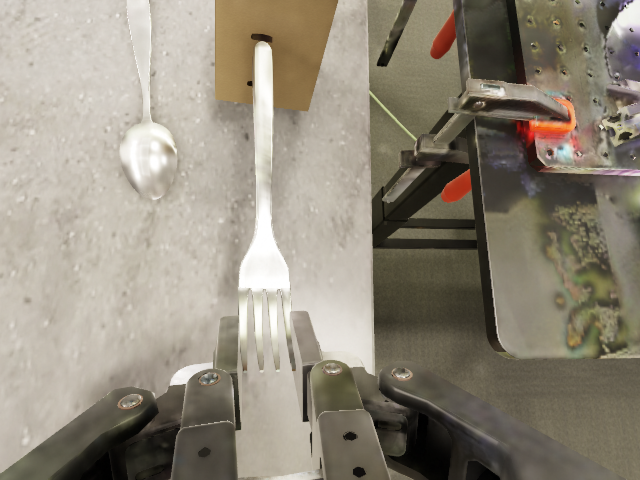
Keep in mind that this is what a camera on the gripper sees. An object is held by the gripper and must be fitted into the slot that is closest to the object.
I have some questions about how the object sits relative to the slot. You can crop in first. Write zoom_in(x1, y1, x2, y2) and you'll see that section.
zoom_in(220, 0, 320, 100)
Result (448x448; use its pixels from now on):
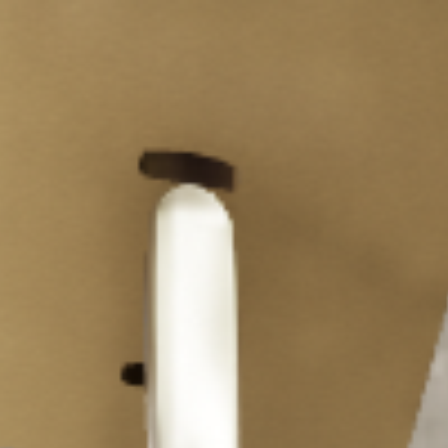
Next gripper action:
Move the object 1.5 mm farther from the camera. Then guide it straight in.
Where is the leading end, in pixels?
(191, 192)
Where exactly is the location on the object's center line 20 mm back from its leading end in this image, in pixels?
(192, 300)
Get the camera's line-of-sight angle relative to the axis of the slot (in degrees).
37
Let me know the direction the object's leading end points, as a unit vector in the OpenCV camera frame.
[-0.07, -0.89, 0.46]
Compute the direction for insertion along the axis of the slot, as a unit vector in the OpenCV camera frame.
[-0.05, -0.89, 0.45]
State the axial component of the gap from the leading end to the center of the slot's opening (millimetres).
6.5
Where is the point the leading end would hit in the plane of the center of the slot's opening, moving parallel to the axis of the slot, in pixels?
(192, 158)
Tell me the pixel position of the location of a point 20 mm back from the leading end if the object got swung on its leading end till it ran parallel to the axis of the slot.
(189, 301)
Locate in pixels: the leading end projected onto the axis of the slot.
(189, 202)
